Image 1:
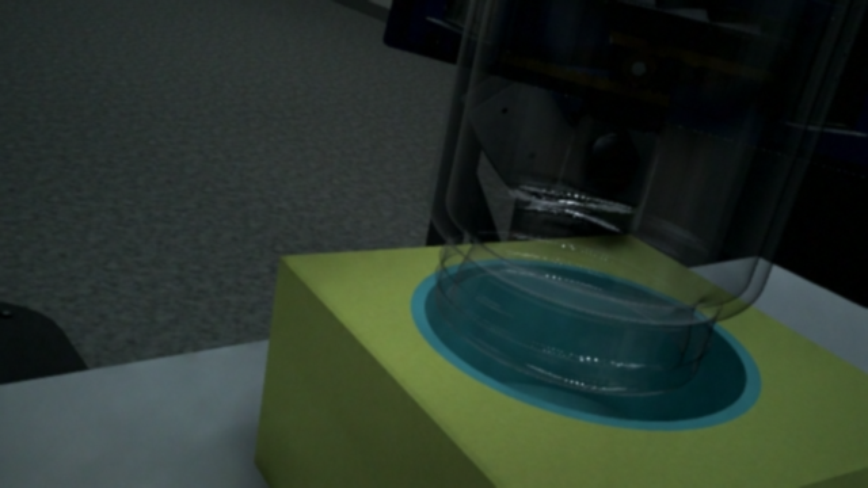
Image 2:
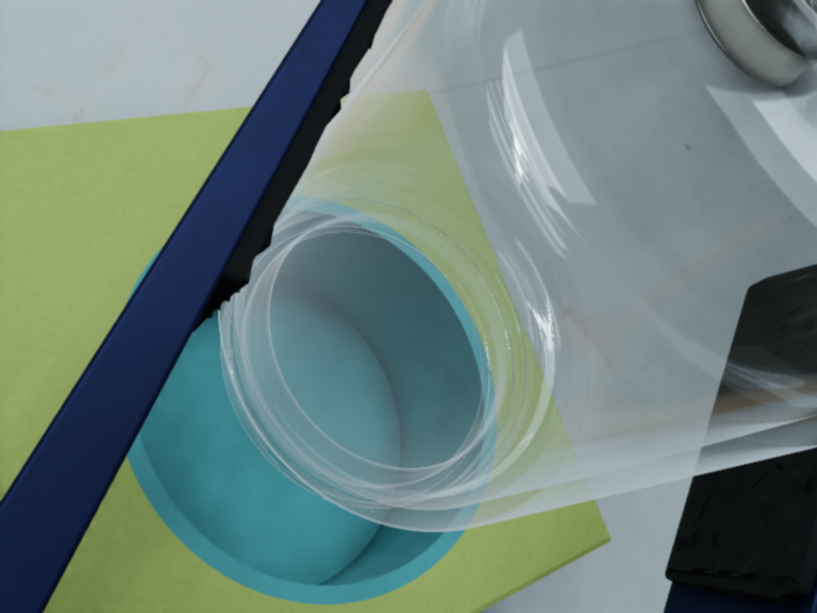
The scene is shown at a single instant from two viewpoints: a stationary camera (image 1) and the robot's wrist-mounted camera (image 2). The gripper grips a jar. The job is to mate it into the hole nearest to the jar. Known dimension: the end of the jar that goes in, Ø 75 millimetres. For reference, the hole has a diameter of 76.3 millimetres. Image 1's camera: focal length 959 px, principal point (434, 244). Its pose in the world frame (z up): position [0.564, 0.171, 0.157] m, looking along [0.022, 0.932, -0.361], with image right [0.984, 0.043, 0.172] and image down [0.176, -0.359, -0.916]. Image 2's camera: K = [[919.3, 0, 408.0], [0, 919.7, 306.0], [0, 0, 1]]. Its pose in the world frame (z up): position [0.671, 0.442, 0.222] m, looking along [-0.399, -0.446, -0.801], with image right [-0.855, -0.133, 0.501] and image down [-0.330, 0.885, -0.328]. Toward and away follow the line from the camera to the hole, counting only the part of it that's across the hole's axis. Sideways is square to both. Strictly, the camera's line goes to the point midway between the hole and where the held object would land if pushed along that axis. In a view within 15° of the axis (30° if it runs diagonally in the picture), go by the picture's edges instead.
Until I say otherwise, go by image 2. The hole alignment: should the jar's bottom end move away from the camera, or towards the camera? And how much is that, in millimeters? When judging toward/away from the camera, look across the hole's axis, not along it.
9.4 mm towards

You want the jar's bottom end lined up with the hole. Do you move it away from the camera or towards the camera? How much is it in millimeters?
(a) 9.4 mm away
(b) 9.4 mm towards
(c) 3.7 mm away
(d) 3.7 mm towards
b

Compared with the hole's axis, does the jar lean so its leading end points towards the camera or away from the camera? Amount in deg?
2.6° away

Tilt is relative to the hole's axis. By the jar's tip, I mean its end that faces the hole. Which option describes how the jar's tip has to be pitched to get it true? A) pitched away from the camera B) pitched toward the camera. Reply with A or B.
B

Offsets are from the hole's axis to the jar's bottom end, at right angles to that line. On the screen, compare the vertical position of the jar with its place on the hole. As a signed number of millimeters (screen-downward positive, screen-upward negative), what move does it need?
+0.8 mm
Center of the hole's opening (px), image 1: (583, 331)
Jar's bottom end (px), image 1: (564, 328)
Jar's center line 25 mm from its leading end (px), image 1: (594, 227)
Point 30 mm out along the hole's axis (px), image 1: (614, 213)
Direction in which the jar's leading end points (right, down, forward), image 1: [-0.22, 0.92, 0.34]
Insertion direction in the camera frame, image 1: [-0.17, 0.92, 0.36]
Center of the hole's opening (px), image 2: (325, 385)
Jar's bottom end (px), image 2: (365, 357)
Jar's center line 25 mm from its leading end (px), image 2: (424, 318)
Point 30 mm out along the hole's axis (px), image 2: (399, 340)
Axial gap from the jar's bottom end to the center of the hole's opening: 3.3 mm
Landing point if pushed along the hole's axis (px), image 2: (357, 361)
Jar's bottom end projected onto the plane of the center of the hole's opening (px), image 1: (561, 340)
